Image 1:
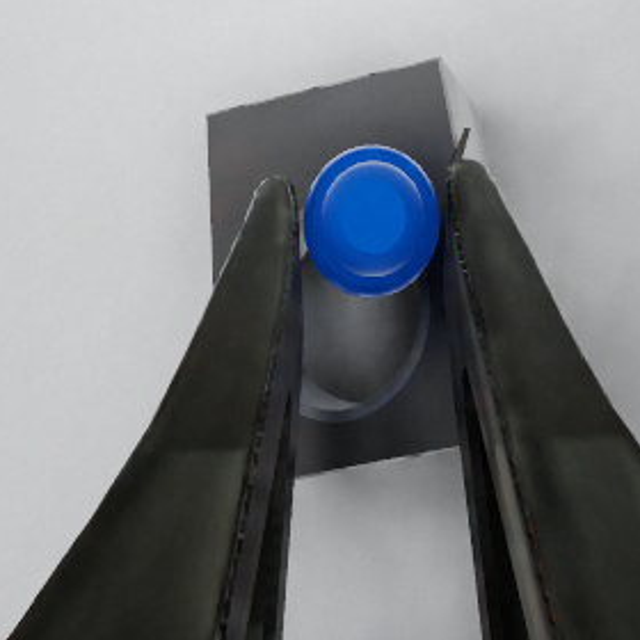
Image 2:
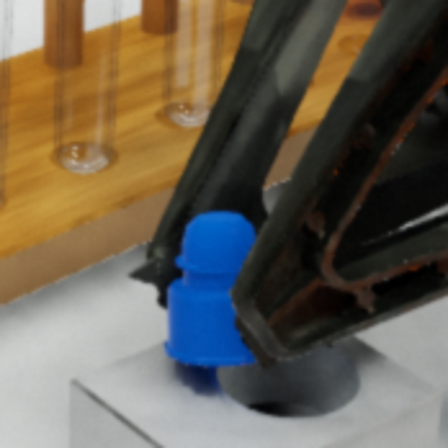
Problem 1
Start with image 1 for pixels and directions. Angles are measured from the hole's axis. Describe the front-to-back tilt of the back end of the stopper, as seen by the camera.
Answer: Leaning toward the camera
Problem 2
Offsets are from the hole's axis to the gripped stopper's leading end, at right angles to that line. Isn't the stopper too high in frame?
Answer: Yes
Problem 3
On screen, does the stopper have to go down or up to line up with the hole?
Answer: Down
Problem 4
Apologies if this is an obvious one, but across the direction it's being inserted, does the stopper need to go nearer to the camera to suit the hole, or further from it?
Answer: further
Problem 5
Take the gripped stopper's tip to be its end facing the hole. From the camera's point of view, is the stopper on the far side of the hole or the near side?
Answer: The near side
